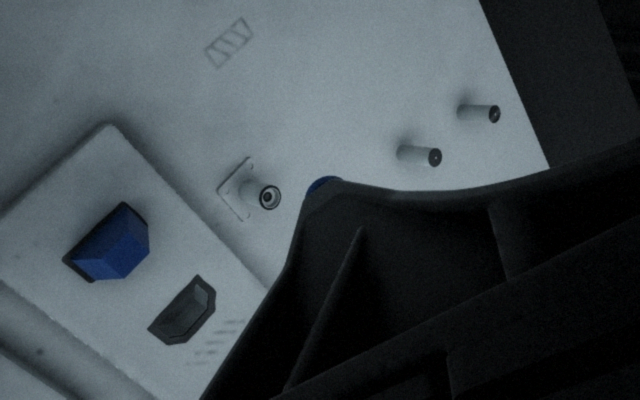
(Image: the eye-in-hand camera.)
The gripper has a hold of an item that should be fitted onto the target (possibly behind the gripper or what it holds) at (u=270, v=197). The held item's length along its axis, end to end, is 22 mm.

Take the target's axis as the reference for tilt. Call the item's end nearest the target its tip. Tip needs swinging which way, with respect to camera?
Toward the camera.

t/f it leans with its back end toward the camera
true

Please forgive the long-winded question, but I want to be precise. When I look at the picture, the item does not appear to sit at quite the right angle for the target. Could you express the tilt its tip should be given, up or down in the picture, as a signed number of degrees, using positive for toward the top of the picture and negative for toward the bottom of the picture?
-16.6°

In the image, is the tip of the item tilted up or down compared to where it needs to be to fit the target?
up

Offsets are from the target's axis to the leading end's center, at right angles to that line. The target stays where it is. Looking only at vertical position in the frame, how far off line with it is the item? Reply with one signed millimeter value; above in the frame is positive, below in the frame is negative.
+5 mm
